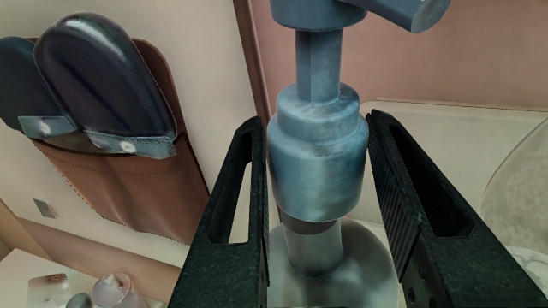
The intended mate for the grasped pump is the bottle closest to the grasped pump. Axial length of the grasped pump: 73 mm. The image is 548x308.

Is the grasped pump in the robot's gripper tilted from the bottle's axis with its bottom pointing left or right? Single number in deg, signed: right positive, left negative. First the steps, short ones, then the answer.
Bottom at (316, 189)
50 mm back along its center line: (318, 45)
If it were straight, that would be at (299, 46)
The difference has a component of 19.2 px right
At about 4.03 px/mm, that's 19.2 / 4.03 = 4.8 mm
Its back end leans asin(4.8 / 50) = 6° that way, so its bottom points left
=> -6

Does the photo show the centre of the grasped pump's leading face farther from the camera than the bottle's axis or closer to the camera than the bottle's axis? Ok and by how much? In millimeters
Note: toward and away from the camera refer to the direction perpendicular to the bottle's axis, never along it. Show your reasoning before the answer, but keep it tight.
Bottom at (316, 189), bottle at (309, 211)
Gap along the axis ≈ 23.5 mm
Pushed straight on, it lands at (321, 234)
Its miss has a component of 23.8 px closer to the camera
Scale that way ≈ 1.98 px/mm
Offset = 23.8 / 1.98 = 12.0 mm
=> Closer, 12.0 mm

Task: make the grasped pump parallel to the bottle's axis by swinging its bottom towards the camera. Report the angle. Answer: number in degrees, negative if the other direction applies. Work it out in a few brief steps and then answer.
Bottom at (316, 189)
50 mm back along its center line: (318, 45)
If it were straight, that would be at (299, 46)
The difference has a component of 1.1 px closer to the camera
At about 1.55 px/mm, that's 1.1 / 1.55 = 0.7 mm
Its back end leans asin(0.7 / 50) = 1° that way, so its bottom points farther from the camera
=> +1

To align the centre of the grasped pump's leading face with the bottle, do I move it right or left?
Left
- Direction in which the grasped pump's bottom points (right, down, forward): [0.06, 0.78, 0.62]
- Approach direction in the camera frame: [0.16, 0.78, 0.61]
